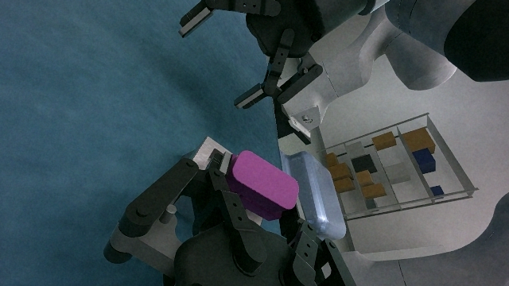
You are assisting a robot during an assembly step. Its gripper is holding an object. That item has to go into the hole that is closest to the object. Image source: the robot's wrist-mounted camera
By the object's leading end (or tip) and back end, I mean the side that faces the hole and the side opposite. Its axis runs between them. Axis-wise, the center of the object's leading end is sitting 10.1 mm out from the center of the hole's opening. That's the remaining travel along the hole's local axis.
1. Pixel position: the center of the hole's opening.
[234, 178]
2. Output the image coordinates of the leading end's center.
[247, 190]
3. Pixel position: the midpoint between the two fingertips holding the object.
[256, 181]
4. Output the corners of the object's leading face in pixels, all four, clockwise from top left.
[225, 160], [278, 192], [269, 221], [210, 188]
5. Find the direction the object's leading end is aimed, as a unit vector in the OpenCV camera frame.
[-0.45, 0.41, 0.80]
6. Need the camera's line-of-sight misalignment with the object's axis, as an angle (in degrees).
28
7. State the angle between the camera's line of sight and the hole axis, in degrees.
34
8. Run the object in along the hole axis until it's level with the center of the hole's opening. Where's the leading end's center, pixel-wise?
[241, 193]
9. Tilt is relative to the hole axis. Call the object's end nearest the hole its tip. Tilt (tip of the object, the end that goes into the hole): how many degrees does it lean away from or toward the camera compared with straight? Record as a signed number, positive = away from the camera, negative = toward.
7°
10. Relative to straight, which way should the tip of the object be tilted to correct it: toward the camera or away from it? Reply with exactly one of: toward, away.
toward
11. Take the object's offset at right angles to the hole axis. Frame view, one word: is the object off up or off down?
down
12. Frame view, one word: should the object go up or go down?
up
